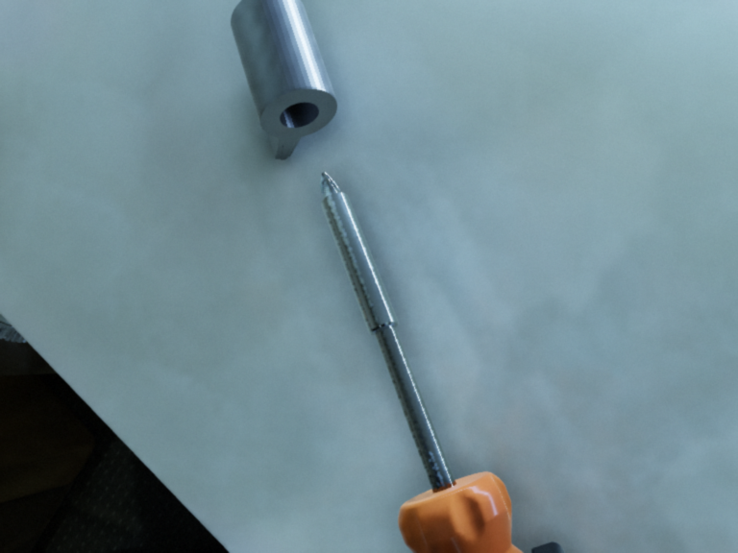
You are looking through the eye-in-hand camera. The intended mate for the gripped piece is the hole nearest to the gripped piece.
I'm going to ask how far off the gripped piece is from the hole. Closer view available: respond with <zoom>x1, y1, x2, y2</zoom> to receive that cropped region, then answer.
<zoom>230, 50, 440, 260</zoom>
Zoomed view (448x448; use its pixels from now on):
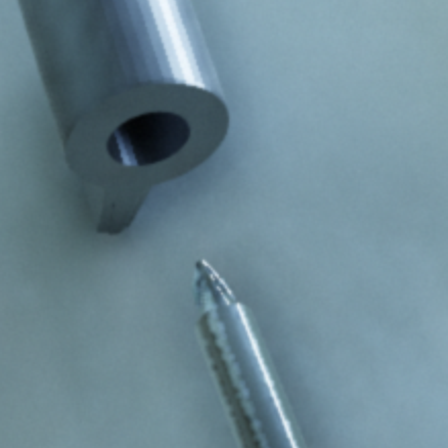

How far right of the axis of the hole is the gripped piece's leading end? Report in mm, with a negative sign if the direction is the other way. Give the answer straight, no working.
+1.7

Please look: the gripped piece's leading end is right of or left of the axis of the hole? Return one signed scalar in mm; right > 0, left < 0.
+1.7

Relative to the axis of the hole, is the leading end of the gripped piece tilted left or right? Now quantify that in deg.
2.6° left

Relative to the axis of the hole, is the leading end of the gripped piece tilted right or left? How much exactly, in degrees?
2.6° left

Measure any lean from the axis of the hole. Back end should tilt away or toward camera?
away
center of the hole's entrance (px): (148, 139)
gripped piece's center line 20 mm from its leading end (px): (241, 367)
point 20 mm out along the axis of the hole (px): (183, 245)
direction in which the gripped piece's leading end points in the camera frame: [-0.34, -0.87, 0.34]
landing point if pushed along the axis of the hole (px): (158, 134)
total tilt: 7.1°
